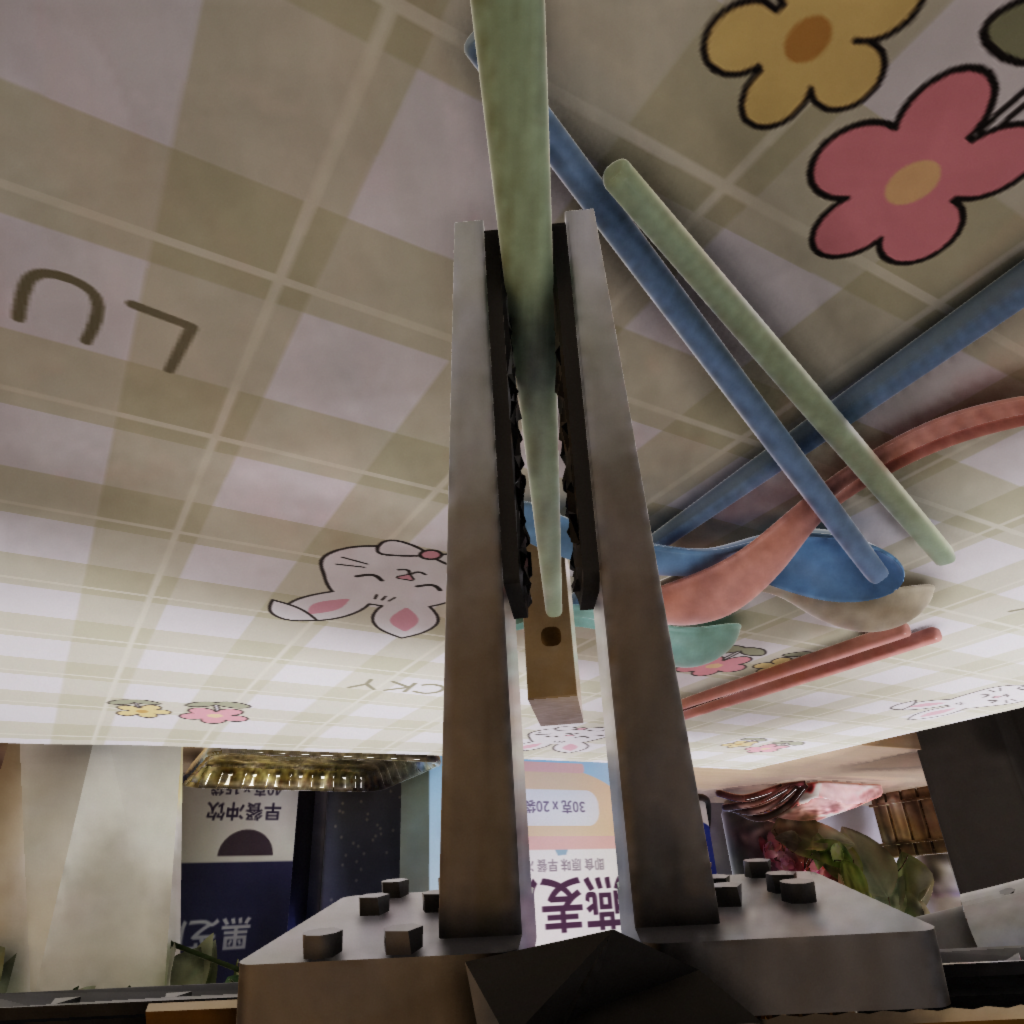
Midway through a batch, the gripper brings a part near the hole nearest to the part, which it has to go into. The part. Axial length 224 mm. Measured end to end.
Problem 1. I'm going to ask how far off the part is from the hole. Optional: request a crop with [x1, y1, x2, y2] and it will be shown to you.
[510, 580, 620, 690]
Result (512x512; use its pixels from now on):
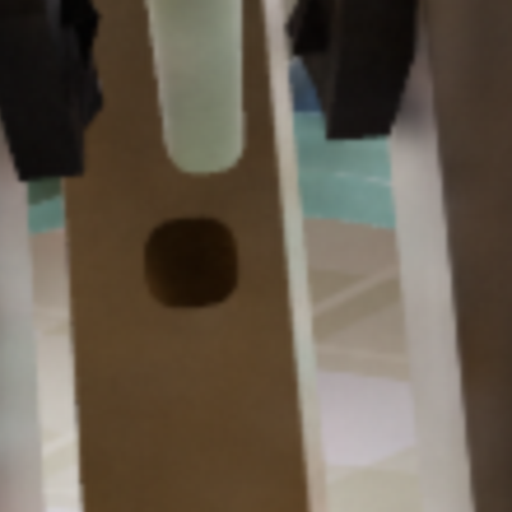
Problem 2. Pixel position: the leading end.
[204, 142]
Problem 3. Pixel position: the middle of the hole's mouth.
[191, 262]
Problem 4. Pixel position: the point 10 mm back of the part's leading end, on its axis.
[200, 85]
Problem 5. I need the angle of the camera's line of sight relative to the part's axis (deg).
20.1
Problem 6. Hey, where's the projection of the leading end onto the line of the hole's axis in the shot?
[166, 174]
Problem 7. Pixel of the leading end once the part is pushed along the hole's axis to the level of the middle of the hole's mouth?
[226, 231]
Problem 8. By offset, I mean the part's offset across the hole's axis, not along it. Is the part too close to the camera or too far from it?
Too far
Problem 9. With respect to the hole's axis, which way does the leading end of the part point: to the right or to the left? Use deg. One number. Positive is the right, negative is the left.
-3.3
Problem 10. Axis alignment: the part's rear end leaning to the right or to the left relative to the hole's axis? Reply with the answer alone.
Right
